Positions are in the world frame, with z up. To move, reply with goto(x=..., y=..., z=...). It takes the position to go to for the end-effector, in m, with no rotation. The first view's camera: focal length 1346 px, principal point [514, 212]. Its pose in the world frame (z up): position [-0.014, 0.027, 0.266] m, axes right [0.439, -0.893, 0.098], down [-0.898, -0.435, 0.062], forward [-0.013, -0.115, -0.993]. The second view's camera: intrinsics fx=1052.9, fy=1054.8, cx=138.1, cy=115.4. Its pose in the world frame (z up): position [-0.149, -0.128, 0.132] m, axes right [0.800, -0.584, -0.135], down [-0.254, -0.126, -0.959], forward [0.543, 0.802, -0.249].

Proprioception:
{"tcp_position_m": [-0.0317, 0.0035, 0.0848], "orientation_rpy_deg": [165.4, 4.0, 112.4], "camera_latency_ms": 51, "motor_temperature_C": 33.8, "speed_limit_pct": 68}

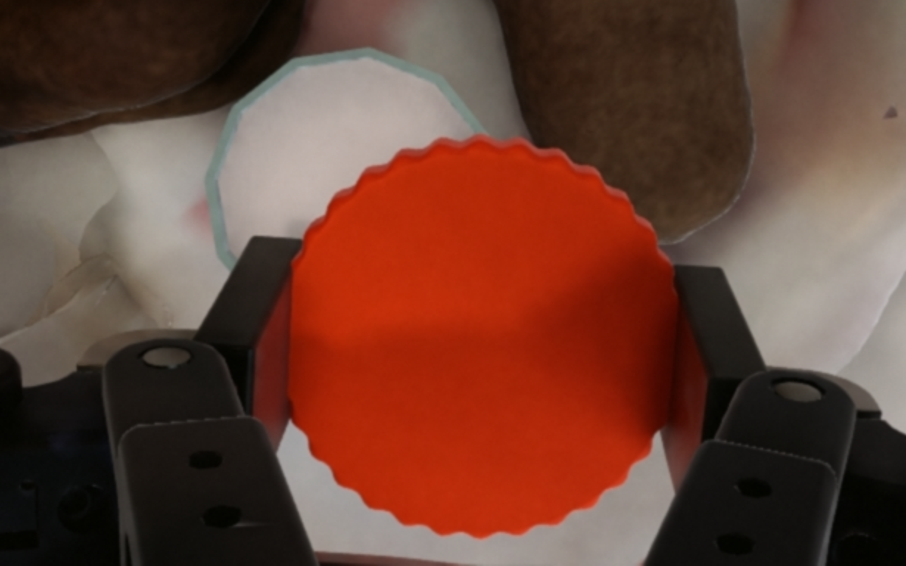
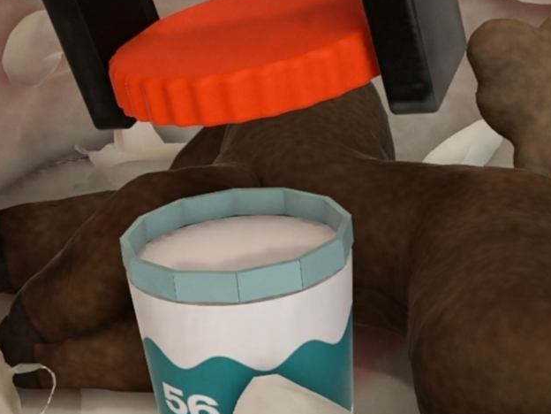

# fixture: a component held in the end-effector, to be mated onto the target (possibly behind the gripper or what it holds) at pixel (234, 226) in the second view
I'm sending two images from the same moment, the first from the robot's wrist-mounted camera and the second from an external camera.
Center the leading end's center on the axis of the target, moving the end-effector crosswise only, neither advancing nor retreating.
goto(x=-0.0250, y=0.0257, z=0.0848)
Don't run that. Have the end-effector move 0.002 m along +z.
goto(x=-0.0317, y=0.0035, z=0.0868)
